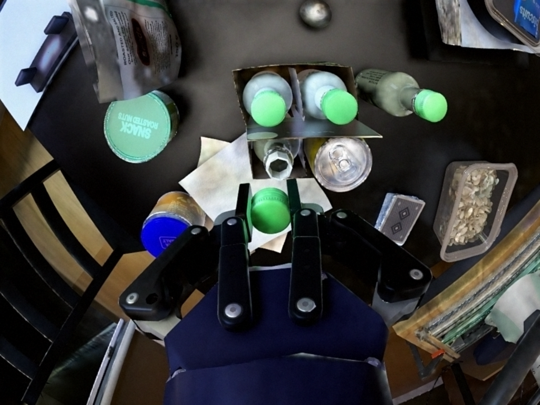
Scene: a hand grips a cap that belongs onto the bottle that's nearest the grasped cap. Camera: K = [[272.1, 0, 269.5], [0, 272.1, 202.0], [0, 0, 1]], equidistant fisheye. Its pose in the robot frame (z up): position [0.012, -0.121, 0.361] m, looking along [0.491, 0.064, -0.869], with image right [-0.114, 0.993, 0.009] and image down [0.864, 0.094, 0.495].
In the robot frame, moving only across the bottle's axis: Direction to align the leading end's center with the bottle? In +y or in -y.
+y
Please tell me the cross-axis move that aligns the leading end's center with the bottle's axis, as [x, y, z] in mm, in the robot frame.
[-6.8, 6.6, 0.0]
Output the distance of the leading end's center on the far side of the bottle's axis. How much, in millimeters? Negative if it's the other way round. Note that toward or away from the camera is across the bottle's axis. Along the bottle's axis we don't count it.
6
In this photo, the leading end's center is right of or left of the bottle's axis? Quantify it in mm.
8 mm left
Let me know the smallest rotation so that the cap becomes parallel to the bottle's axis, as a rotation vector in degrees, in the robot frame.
[0, 0, 0]
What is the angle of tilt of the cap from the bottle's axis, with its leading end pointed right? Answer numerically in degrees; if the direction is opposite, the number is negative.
0
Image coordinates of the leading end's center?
(270, 203)
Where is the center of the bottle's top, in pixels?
(279, 168)
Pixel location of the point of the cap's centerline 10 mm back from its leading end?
(270, 212)
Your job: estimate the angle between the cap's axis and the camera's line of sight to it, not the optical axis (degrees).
30
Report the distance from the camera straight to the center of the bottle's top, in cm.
21.5 cm
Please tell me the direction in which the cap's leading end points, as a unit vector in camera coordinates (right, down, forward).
[-0.01, -0.50, 0.87]
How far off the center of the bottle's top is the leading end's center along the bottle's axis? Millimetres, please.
45 mm
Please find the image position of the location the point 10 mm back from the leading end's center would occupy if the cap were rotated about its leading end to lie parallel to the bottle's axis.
(270, 212)
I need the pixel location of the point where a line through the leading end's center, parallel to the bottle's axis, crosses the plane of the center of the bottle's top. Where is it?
(269, 175)
